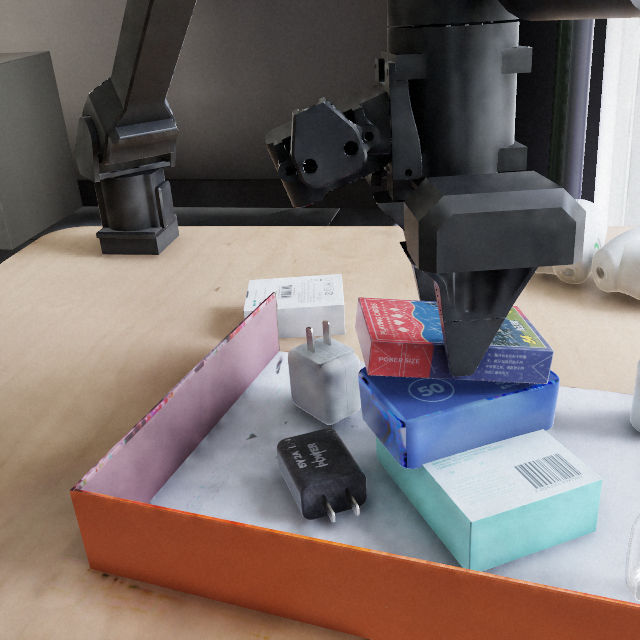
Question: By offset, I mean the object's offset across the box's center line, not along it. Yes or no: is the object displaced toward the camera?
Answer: No
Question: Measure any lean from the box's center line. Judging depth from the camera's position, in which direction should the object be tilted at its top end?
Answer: Toward the camera's position
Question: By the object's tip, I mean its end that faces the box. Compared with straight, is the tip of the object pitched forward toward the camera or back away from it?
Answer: The tip is pitched forward toward the camera.
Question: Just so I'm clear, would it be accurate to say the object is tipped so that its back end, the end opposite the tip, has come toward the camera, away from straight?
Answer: No
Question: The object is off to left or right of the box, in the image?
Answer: Left
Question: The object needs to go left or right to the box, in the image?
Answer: Right
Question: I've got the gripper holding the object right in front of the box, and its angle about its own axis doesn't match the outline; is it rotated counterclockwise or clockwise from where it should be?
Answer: It's rotated 17.5° clockwise from where it should be.
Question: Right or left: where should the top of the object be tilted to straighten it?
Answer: left
